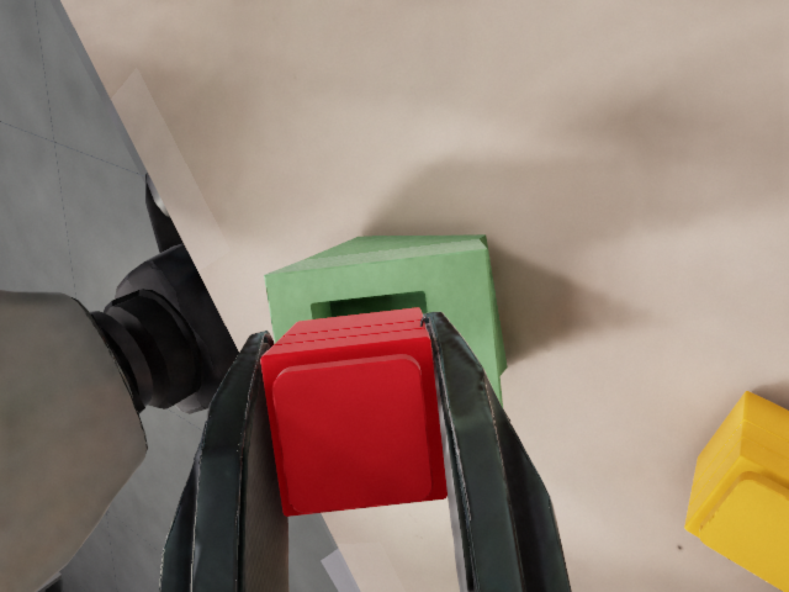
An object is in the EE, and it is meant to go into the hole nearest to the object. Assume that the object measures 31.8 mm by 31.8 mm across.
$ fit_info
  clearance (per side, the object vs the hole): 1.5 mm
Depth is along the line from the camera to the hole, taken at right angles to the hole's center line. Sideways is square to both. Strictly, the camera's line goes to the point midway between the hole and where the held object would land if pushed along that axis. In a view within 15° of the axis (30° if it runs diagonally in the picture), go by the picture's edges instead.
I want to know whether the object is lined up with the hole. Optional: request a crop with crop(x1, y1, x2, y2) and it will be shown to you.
crop(280, 260, 540, 520)
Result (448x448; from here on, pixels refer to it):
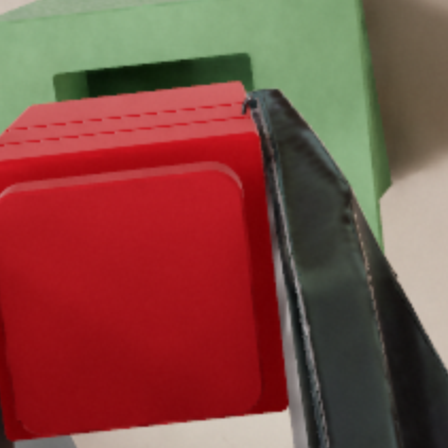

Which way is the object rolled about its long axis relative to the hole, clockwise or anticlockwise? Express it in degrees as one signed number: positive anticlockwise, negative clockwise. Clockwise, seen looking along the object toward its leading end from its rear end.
-1

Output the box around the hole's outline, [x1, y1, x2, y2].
[51, 52, 273, 263]

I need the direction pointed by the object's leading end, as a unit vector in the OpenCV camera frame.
[0.00, -0.12, 0.99]

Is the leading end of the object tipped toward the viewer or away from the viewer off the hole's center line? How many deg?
away, 4°

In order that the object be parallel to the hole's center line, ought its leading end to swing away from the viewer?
no

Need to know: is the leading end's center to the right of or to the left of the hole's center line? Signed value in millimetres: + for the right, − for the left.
0.5

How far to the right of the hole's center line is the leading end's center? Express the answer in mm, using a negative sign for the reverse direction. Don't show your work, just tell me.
0.5

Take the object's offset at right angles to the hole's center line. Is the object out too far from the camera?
No

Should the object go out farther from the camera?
Yes

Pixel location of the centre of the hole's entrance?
(162, 160)

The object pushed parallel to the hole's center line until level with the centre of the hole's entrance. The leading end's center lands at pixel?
(169, 153)

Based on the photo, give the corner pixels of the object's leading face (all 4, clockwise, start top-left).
(26, 105), (242, 80), (266, 289), (55, 313)

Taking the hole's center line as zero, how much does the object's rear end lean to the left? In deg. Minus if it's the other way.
-4

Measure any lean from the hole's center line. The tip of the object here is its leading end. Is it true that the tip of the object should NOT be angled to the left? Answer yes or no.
yes

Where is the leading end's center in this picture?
(147, 198)
